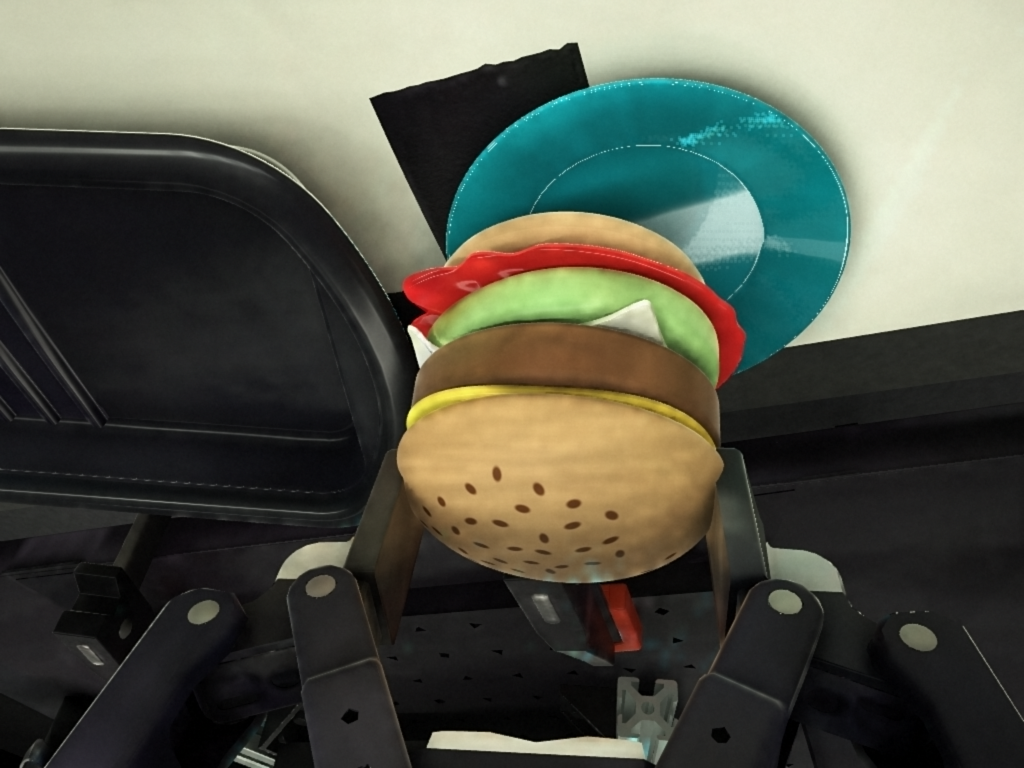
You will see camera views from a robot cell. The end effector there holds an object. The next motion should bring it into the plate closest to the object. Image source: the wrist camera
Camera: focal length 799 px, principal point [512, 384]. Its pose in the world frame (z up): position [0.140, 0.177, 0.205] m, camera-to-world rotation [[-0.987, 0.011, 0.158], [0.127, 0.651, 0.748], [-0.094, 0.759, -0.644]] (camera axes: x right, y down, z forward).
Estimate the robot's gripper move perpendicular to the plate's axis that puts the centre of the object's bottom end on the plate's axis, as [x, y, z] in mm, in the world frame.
[-16.9, 3.3, 0.0]
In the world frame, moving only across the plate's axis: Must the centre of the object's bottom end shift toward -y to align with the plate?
No
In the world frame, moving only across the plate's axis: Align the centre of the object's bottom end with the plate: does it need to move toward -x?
Yes
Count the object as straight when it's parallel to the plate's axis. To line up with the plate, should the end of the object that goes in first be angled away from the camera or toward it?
away
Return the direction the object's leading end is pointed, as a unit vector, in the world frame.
[-0.03, -0.21, -0.98]
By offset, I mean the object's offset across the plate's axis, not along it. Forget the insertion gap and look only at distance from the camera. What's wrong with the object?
Too close to the camera.
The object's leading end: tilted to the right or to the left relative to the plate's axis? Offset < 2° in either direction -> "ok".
ok
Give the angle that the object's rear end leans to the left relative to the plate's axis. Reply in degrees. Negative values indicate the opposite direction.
0.8
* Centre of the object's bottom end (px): [571, 288]
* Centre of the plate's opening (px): [641, 263]
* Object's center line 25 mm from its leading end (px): [565, 378]
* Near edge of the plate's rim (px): [653, 90]
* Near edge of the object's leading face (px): [567, 206]
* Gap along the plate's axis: 12.0 mm
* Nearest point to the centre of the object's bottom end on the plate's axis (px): [642, 296]
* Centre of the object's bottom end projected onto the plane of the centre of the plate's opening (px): [573, 256]
